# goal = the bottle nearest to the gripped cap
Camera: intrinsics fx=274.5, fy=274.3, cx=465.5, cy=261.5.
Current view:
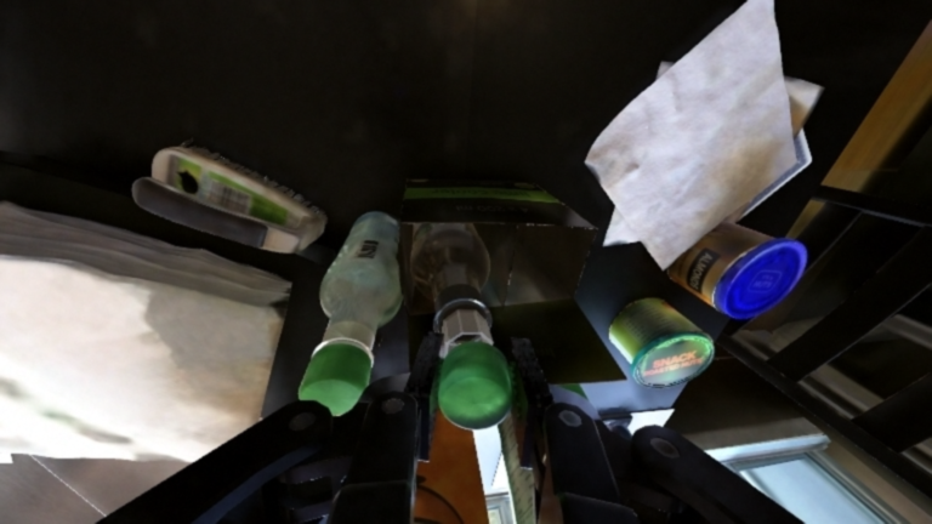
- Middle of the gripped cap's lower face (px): (475, 369)
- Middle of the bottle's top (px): (468, 350)
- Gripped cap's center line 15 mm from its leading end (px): (475, 399)
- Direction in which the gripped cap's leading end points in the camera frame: [0.03, -0.30, 0.95]
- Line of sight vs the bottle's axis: 47°
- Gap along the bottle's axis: 5.5 mm
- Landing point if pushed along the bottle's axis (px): (472, 358)
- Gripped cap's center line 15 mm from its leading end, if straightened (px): (483, 404)

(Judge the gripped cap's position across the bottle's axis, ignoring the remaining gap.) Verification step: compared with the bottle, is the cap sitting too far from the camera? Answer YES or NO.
YES

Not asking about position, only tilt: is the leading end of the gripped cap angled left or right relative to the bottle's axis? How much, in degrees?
Right, 8°

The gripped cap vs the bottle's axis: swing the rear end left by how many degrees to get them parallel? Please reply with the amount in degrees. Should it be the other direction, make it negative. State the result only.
-8

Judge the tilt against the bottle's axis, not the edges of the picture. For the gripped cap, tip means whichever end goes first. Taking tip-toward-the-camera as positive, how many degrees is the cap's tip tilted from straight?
-13 degrees

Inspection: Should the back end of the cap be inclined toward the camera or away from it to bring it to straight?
The back end should be inclined 13° away from the camera.
